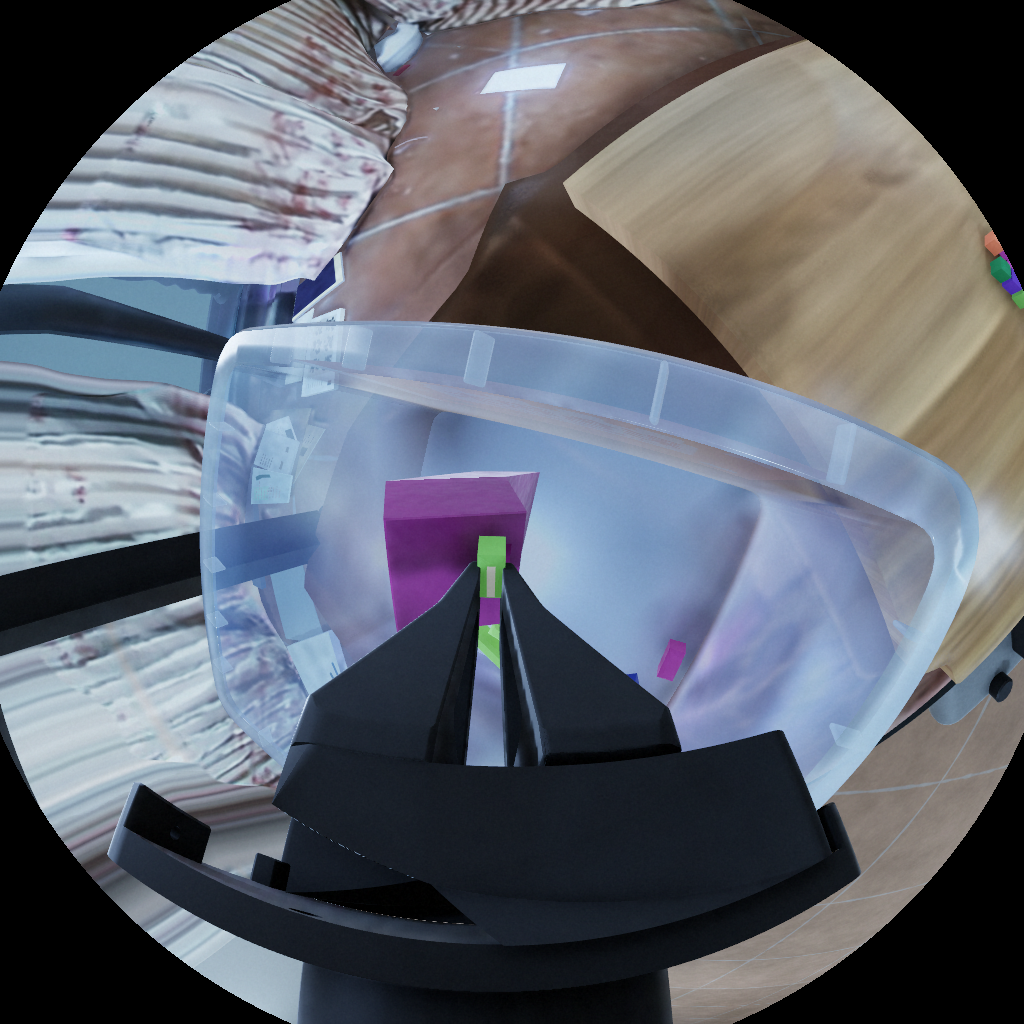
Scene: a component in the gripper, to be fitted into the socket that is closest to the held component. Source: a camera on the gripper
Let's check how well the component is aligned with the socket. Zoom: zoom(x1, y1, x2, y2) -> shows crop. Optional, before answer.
zoom(440, 480, 560, 600)
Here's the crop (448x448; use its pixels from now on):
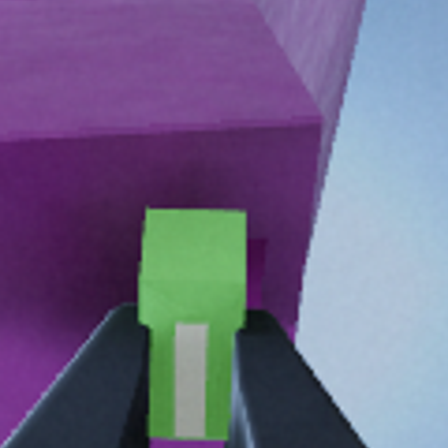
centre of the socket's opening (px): (207, 323)
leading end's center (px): (194, 290)
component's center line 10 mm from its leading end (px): (191, 366)
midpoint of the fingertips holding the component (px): (190, 365)
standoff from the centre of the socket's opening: 4.0 mm
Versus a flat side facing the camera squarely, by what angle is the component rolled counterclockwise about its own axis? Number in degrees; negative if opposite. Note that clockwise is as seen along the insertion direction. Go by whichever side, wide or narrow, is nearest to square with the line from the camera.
+1
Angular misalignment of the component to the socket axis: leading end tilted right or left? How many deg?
right, 13°
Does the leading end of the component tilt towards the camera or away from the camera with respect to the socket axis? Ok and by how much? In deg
away, 4°
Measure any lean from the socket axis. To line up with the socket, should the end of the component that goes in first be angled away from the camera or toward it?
toward
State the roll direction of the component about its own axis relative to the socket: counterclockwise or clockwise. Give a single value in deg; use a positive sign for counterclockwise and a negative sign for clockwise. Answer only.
+3
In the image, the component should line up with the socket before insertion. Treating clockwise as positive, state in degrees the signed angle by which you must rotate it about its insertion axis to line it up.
+3°
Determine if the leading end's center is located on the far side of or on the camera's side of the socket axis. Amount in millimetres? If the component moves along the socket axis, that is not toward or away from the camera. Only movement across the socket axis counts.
camera's side, 7.2 mm
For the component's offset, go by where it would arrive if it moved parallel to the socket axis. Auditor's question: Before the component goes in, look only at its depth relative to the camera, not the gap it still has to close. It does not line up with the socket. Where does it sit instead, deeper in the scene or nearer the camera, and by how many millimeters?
Nearer the camera, 7.2 mm
